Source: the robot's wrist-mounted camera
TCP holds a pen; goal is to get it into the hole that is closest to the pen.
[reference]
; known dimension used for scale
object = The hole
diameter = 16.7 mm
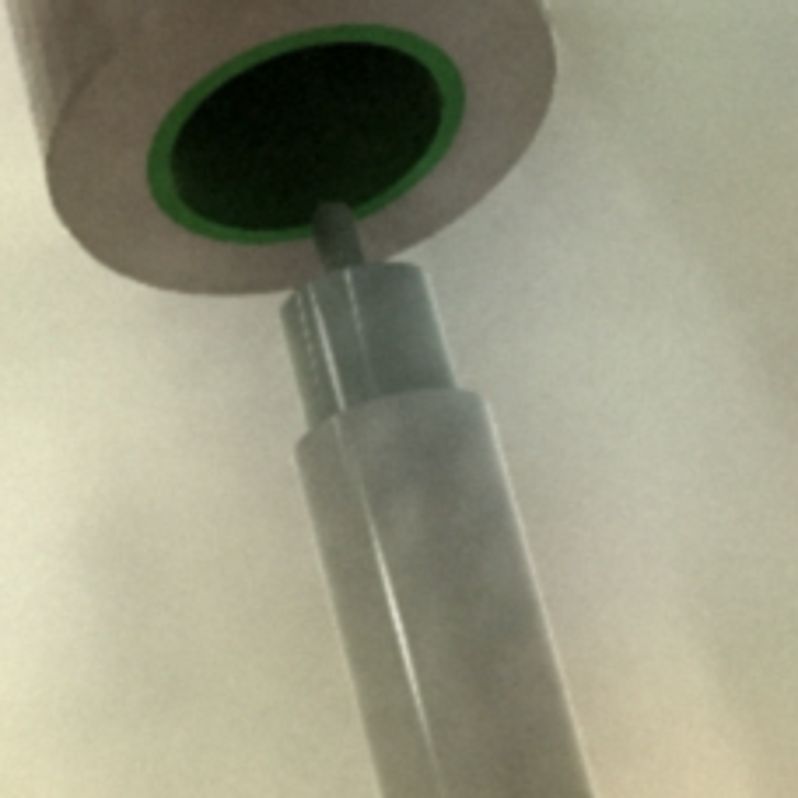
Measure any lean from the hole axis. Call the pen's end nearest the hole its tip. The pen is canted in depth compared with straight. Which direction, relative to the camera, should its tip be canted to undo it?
Away from the camera
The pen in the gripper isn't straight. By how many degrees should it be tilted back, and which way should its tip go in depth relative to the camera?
6.4°, tip away from the camera
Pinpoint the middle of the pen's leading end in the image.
(328, 204)
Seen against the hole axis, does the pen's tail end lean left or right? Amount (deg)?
Left, 2.2°
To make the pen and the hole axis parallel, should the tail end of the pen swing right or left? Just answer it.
Right
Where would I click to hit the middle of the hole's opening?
(306, 142)
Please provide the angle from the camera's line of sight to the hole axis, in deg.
53.7°
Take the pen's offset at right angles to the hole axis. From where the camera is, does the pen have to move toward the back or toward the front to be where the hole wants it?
front
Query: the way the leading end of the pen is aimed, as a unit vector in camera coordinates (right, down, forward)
[-0.21, -0.94, 0.28]
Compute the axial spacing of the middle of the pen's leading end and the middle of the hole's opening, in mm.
2.1 mm
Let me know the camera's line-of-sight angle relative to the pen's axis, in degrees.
62.0°
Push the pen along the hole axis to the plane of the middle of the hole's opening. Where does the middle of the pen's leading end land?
(319, 176)
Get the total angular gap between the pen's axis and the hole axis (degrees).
6.7°
